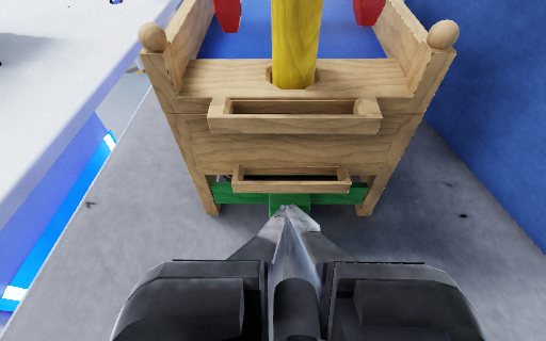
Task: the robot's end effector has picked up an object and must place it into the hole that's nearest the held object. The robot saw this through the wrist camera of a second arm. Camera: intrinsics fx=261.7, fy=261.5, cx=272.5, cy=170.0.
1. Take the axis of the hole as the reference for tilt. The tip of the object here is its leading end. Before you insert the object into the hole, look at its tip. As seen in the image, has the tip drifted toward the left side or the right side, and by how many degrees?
The right side, 3 degrees
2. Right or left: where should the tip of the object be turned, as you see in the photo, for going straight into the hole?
left
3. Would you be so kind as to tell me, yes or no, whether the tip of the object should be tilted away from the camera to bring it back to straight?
Yes
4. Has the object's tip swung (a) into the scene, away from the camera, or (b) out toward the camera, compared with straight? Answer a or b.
b
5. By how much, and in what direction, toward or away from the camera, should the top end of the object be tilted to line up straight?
17° toward the camera
